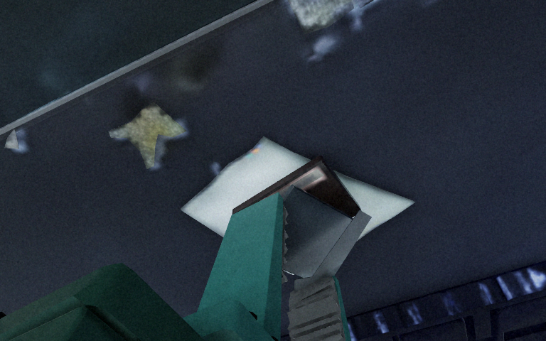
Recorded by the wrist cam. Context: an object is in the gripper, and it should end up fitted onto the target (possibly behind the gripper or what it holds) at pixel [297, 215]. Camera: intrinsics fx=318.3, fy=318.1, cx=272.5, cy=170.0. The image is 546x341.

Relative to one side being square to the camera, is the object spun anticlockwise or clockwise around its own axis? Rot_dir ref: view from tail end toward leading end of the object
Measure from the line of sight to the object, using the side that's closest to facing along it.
anticlockwise

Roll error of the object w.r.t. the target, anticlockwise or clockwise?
anticlockwise

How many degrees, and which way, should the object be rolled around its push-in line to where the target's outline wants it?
19° clockwise.

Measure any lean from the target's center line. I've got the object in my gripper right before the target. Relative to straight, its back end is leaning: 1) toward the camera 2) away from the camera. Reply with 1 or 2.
1
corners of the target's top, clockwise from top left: [230, 217], [322, 160], [363, 213], [276, 259]
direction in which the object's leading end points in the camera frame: [-0.20, -0.32, 0.93]
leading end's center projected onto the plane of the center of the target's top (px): [296, 214]
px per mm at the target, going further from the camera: 1.5
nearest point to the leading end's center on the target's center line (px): [300, 234]

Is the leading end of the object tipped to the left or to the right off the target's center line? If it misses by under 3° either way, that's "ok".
left

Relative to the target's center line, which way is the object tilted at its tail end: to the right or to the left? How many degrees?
right, 11°
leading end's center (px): [300, 233]
